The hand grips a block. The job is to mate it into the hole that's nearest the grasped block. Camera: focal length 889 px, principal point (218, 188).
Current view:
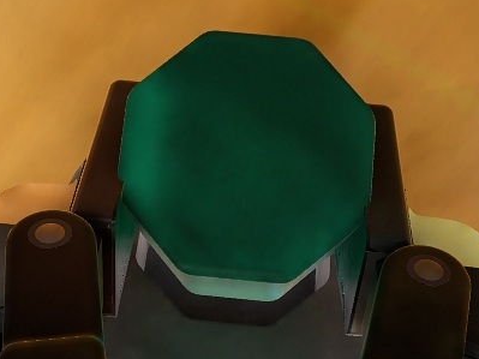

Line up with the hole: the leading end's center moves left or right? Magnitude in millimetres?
0 mm
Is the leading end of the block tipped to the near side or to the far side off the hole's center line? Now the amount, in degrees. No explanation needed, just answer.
22° to the far side
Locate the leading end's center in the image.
(241, 198)
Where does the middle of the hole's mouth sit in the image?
(235, 235)
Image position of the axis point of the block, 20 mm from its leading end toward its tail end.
(244, 176)
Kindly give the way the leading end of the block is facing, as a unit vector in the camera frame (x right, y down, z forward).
[0.01, 0.20, 0.98]
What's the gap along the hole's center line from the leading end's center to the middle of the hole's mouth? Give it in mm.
14 mm
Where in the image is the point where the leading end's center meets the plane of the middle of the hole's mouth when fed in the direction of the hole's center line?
(237, 235)
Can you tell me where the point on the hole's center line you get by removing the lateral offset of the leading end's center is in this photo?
(240, 198)
